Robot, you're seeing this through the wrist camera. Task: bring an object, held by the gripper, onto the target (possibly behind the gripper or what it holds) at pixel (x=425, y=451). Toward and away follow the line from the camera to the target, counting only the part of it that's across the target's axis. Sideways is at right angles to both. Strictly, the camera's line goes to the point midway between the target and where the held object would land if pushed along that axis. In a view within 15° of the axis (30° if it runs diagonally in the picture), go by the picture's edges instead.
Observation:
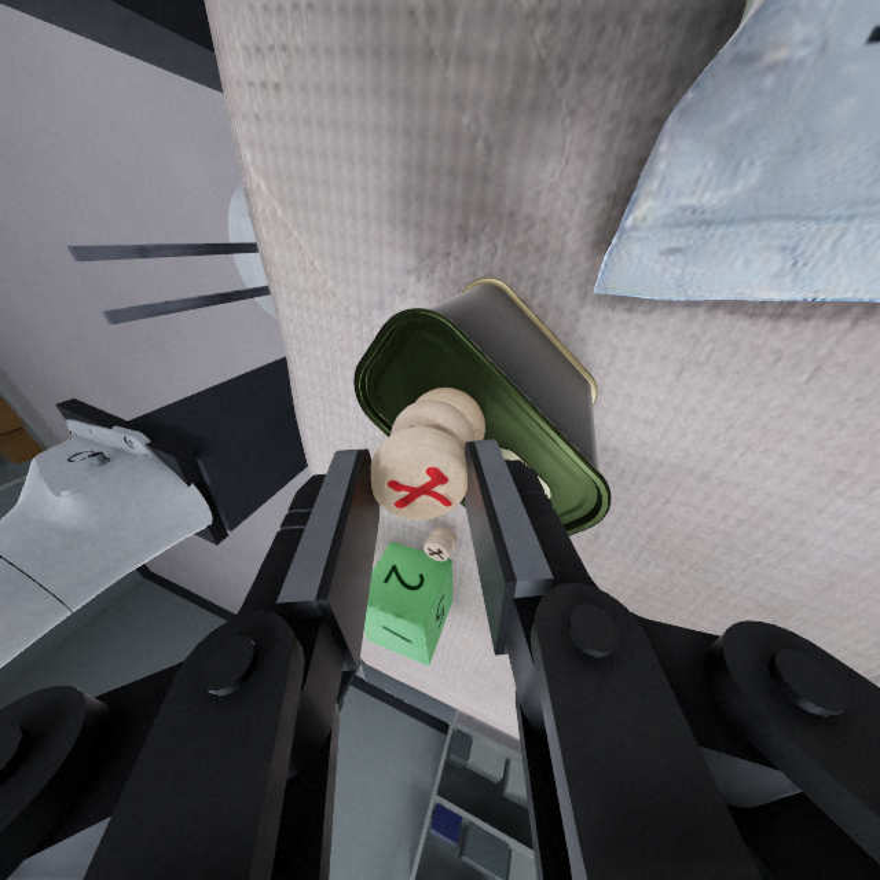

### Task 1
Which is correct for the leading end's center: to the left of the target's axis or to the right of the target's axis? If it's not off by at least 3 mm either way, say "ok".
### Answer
ok
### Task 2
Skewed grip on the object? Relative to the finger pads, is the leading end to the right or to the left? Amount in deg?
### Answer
0°
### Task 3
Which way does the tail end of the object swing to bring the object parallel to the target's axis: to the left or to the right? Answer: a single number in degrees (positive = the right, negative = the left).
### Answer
-21
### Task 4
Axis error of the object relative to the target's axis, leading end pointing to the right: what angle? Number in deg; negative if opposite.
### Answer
-21
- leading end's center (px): (419, 462)
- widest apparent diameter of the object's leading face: 89 px
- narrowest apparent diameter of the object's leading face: 70 px
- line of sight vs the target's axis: 42°
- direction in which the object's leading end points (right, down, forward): [-0.07, -0.56, 0.83]
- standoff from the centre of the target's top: 5.6 mm
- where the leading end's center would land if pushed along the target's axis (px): (427, 451)
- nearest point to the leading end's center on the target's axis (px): (417, 462)
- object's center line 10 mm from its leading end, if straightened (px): (403, 486)
